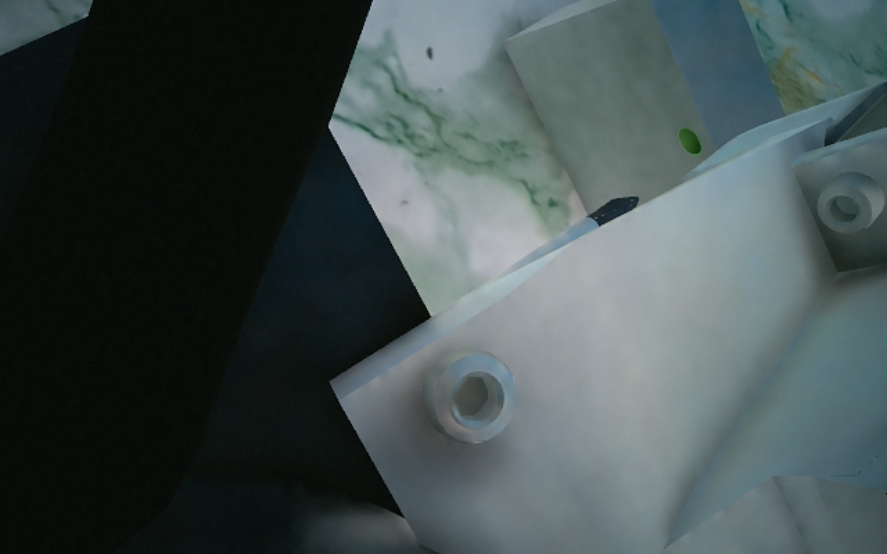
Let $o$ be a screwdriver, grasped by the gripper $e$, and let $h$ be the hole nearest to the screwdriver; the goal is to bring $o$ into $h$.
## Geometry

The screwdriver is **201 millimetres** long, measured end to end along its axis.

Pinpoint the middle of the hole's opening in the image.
x=689, y=141
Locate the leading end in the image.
x=637, y=198
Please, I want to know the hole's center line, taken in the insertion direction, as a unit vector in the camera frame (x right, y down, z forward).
[0.81, -0.53, 0.26]
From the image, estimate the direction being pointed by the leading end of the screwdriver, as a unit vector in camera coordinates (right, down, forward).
[0.76, -0.48, 0.43]
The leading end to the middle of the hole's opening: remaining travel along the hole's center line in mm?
20 mm
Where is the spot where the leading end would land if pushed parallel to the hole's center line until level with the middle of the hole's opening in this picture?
x=701, y=155
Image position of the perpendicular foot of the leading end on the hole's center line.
x=626, y=184
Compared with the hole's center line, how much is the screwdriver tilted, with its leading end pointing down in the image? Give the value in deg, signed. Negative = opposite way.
1
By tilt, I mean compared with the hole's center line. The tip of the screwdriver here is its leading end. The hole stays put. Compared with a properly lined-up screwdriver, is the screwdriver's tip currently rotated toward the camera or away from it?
The tip is rotated 10° away from the camera.
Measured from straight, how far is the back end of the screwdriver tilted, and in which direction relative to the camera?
10°, toward the camera
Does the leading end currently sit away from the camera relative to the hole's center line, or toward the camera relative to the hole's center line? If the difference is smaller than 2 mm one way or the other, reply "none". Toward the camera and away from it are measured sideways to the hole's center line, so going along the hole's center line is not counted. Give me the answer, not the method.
none
